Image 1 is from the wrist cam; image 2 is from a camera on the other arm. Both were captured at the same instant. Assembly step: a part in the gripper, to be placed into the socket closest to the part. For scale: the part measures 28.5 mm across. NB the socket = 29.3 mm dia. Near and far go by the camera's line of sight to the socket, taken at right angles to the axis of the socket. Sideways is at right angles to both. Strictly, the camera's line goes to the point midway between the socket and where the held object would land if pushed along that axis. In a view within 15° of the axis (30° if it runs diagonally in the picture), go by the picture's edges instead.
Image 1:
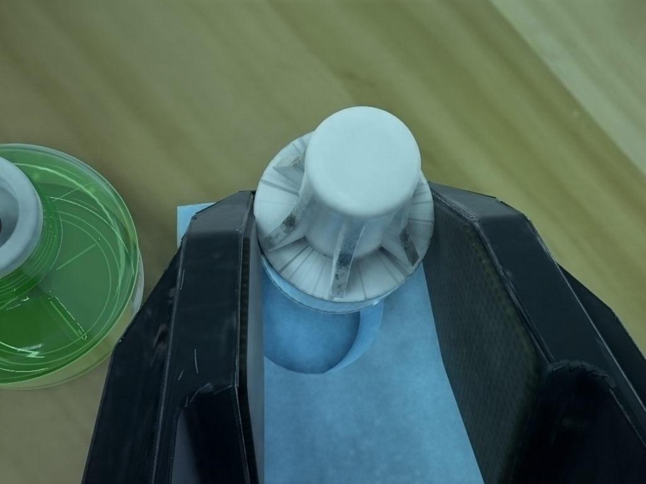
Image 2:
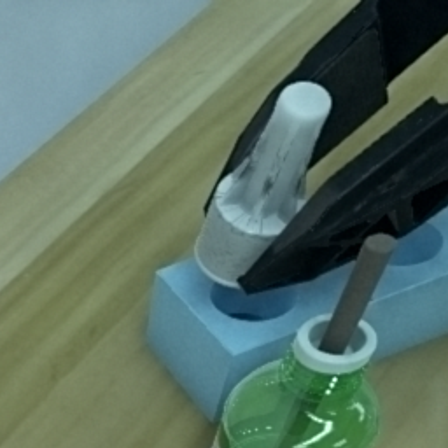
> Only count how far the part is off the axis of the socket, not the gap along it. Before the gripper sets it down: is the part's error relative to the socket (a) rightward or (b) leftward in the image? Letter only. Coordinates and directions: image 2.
b
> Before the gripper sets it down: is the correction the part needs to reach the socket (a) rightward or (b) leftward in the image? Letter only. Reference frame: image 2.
a
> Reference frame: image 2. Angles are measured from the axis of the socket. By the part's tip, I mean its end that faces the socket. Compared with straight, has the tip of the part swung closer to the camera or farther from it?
farther
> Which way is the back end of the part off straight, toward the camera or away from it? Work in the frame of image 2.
Toward the camera, by 6.1°.
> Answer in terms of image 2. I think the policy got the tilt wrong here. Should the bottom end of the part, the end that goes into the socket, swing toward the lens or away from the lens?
toward
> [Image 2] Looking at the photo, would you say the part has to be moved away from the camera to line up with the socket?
Yes
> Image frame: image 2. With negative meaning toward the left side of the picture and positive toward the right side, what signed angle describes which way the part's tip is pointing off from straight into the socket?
-9.2°
